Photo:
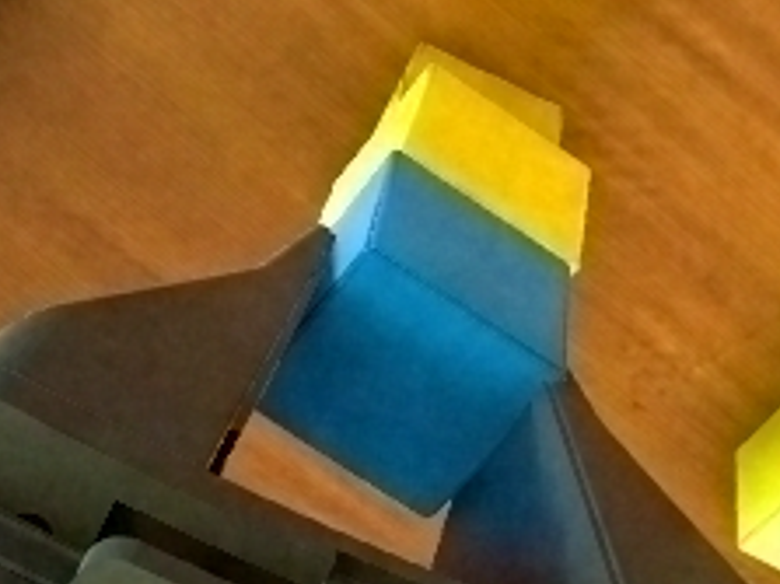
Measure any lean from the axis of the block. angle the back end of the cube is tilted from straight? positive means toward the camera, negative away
+6°
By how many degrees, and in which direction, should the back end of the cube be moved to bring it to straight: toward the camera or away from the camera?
6°, away from the camera
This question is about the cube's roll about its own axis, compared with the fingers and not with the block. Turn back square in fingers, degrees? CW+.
-10°
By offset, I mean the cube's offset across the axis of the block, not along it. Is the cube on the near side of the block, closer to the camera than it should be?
Yes
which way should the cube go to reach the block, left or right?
right
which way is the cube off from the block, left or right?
left
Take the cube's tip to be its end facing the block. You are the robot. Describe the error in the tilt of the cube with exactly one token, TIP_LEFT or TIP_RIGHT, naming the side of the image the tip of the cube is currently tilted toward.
TIP_LEFT
